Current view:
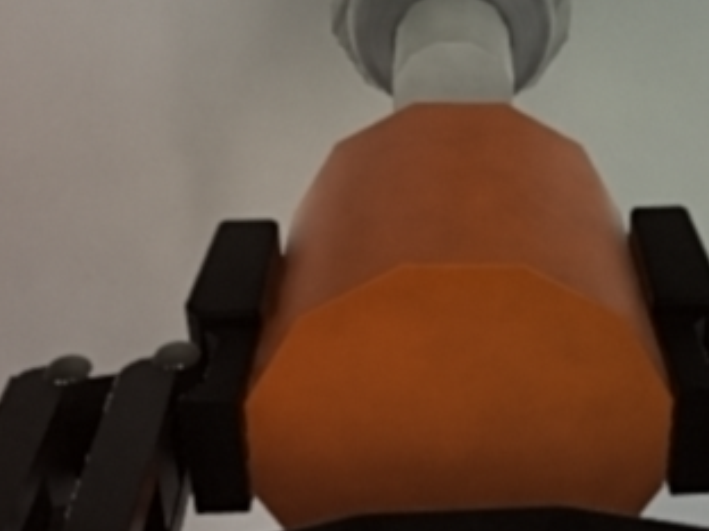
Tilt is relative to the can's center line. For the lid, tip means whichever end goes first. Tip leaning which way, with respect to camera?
Away from the camera.
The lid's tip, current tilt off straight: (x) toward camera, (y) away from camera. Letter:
y
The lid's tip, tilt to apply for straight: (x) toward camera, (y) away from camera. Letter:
x
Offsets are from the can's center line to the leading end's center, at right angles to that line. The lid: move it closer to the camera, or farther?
Closer
